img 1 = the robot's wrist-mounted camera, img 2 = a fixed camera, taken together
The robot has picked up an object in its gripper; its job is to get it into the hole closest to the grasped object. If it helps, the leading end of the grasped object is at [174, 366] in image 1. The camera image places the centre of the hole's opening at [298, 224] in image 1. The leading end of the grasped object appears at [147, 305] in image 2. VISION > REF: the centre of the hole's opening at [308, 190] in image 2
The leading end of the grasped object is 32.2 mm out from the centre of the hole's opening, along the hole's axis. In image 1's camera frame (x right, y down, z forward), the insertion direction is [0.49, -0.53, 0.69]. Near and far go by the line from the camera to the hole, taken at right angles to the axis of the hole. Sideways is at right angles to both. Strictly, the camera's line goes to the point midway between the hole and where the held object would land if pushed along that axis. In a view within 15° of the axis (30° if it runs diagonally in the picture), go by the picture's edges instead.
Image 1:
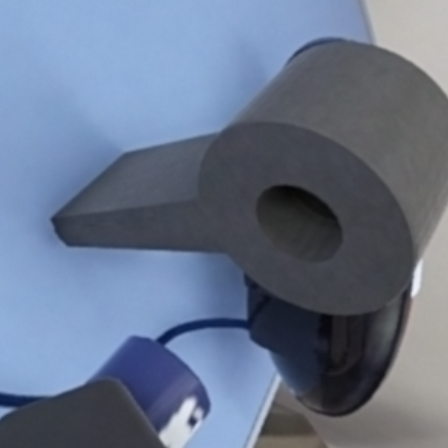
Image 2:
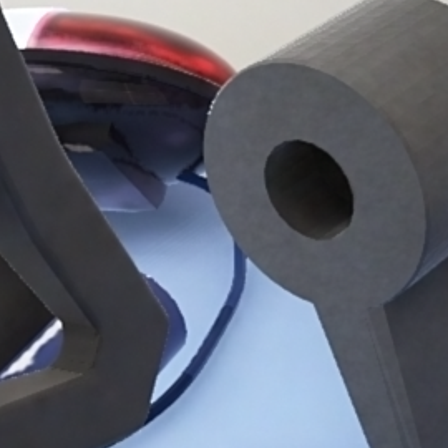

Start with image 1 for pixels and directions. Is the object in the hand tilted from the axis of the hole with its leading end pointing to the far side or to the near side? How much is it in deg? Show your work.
Leading end at [174, 366]
10 mm back along its center line: [121, 430]
If it were straight, that would be at [126, 429]
The difference has a component of 5.3 px to the far side
At about 3.48 px/mm, that's 5.3 / 3.48 = 1.5 mm
Its rear end leans asin(1.5 / 10) = 9° that way, so its leading end points to the near side
Answer: near side, 9°

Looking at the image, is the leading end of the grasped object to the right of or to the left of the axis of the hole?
left

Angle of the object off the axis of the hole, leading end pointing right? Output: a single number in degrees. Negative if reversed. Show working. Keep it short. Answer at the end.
Leading end at [174, 366]
10 mm back along its center line: [121, 430]
If it were straight, that would be at [126, 429]
The difference has a component of 3.7 px left
At about 8.57 px/mm, that's 3.7 / 8.57 = 0.4 mm
Its rear end leans asin(0.4 / 10) = 2° that way, so its leading end points right
Answer: 2

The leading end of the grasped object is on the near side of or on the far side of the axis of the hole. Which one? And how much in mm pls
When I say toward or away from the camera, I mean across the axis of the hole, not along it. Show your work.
Image 1: leading end at [174, 366], hole at [298, 224]
Image 2: leading end at [147, 305], hole at [308, 190]
Let g be the gap along the axis, d the offset away from image 1's camera, and s the offset to the right in image 1
s ≈ -2.2 mm
In image 1 it looks 23.7 mm out along the axis: 0.74 g + 0.67 d + 0.01 s = 23.7
In image 2 it looks 0.4 mm across the axis (down is positive): 0.96 d - 0.28 s = 0.4
Solving: g = 32.3 mm, d = -0.2 mm
Answer: near side, 0.2 mm

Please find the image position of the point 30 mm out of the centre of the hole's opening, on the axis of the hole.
[196, 365]

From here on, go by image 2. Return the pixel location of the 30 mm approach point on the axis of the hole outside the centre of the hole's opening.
[165, 289]

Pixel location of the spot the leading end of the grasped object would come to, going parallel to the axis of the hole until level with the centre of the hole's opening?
[300, 199]

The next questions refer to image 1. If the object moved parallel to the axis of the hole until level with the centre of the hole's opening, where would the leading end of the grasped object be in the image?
[287, 215]

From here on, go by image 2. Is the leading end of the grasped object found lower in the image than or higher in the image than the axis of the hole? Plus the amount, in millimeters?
lower, 0.4 mm
